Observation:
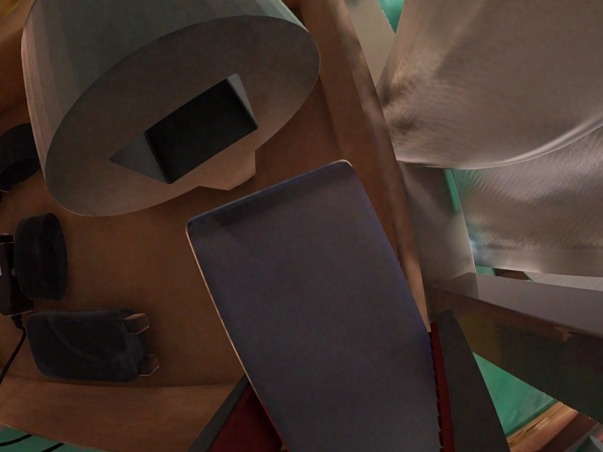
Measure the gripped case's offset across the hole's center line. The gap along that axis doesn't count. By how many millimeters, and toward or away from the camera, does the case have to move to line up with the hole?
4.7 mm away from the camera.
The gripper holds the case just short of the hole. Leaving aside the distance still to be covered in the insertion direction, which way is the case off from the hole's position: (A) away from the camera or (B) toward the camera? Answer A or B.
B
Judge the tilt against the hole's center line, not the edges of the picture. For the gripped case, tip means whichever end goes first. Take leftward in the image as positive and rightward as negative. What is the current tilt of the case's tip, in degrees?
-8°
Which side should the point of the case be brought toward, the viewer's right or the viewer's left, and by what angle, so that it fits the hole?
The viewer's left, 8°
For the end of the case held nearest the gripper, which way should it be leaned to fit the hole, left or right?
right
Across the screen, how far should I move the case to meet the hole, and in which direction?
8.6 mm to the left
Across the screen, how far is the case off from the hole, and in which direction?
8.6 mm to the right
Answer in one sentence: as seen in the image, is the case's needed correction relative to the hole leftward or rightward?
Its needed correction is leftward.
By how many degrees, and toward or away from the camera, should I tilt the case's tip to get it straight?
4 degrees, toward the camera.
